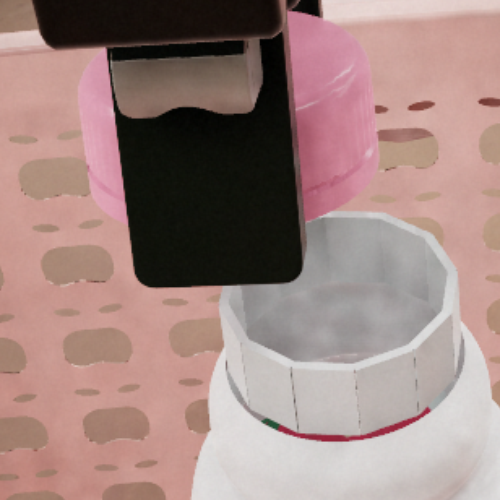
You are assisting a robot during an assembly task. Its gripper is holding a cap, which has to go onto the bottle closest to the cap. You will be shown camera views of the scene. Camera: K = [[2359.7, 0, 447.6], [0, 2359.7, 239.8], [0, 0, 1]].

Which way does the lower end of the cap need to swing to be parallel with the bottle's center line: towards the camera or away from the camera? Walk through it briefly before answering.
If it were straight, the cap would be seen about 52° from end-on
It's seen about 63° from end-on
Its top leans 63 - 52 = 11° away from the camera, so its lower end points towards the camera
Answer: away

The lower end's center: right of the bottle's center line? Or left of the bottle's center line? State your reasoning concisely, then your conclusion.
Lower end at (234, 167), bottle at (338, 286)
Gap along the axis ≈ 20.7 mm
Pushed straight on, it lands at (250, 279)
Its miss has a component of 86.4 px left
Scale that way ≈ 6.97 px/mm
Offset = 86.4 / 6.97 = 12.4 mm
Answer: left

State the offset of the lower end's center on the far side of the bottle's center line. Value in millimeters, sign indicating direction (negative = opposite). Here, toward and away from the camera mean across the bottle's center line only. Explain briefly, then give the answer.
Lower end at (234, 167), bottle at (338, 286)
Gap along the axis ≈ 20.7 mm
Pushed straight on, it lands at (250, 279)
Its miss has a component of 17.8 px away from the camera
Scale that way ≈ 4.59 px/mm
Offset = 17.8 / 4.59 = 3.9 mm
Answer: 3.9
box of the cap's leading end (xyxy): [91, 105, 379, 238]
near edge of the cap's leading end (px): (241, 236)
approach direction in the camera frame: [0.05, 0.76, 0.65]
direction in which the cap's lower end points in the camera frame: [0.06, 0.87, 0.48]
